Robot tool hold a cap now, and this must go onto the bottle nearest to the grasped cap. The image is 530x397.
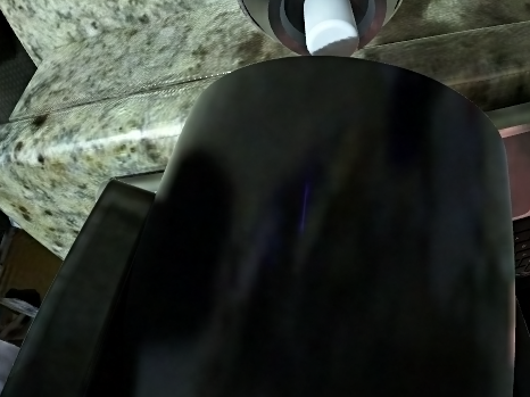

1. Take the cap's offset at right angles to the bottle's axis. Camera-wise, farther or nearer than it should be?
Nearer
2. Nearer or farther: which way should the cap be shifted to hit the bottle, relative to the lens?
Farther
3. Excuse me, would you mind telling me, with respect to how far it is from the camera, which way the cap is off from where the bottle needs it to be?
Too near the camera
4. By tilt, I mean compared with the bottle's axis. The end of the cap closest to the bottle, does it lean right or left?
It leans right.
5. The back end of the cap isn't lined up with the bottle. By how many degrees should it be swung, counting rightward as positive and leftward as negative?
+14°
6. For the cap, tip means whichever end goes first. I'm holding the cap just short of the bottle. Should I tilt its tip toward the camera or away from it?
Away from the camera.
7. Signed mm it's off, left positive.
1.8 mm
